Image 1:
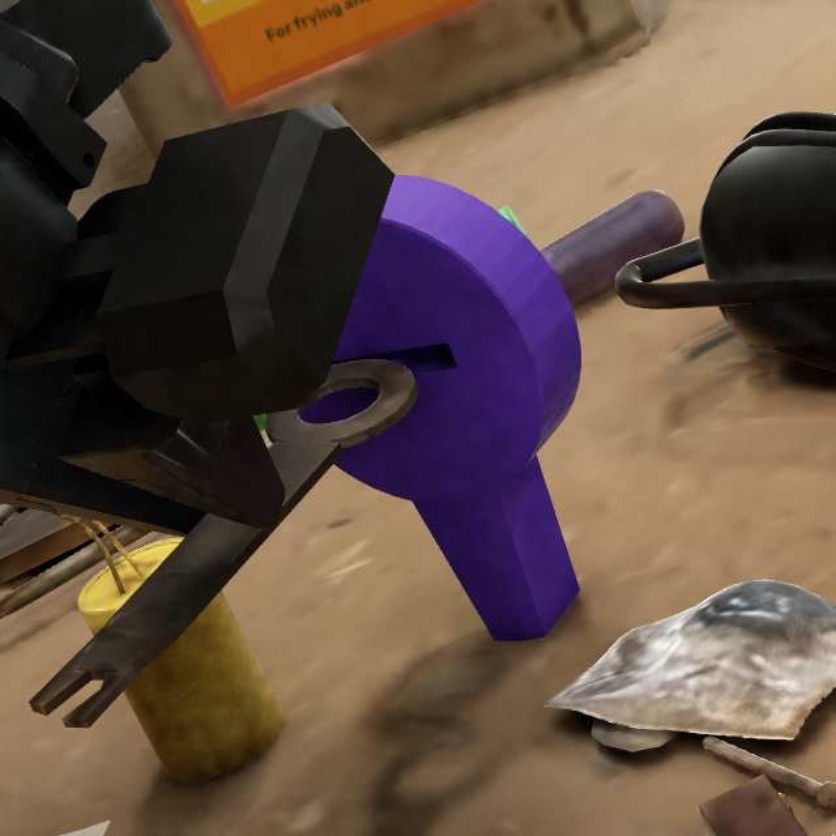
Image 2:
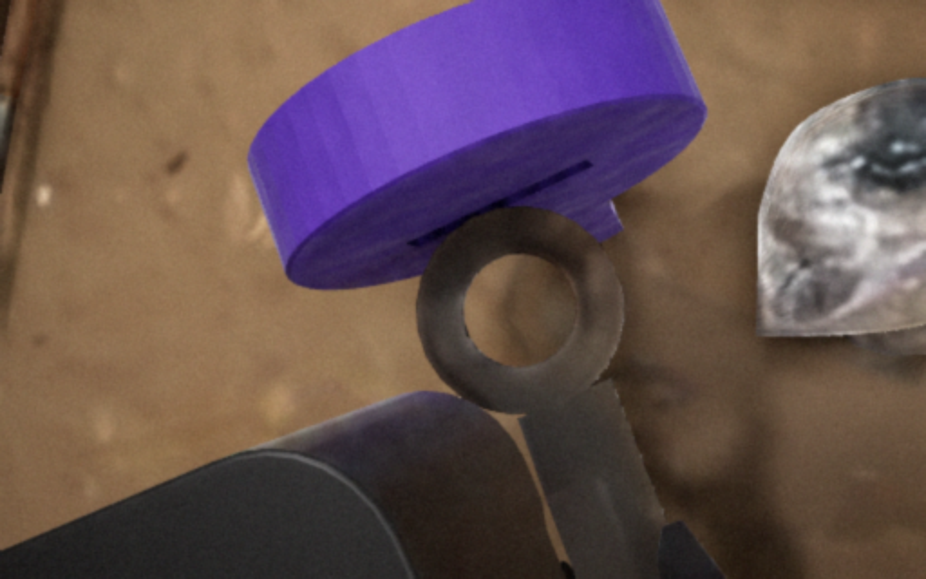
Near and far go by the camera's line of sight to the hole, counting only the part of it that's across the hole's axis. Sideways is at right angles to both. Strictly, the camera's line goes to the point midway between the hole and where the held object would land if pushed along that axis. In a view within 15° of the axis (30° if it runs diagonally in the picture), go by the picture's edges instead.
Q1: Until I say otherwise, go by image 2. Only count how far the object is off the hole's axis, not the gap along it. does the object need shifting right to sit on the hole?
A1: yes

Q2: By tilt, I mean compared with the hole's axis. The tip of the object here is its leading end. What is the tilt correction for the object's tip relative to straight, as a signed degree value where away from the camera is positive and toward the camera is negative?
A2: +2°

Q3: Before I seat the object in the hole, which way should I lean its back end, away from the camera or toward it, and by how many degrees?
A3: Toward the camera, by 2 degrees.

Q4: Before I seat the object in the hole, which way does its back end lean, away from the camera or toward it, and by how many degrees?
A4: Away from the camera, by 2 degrees.
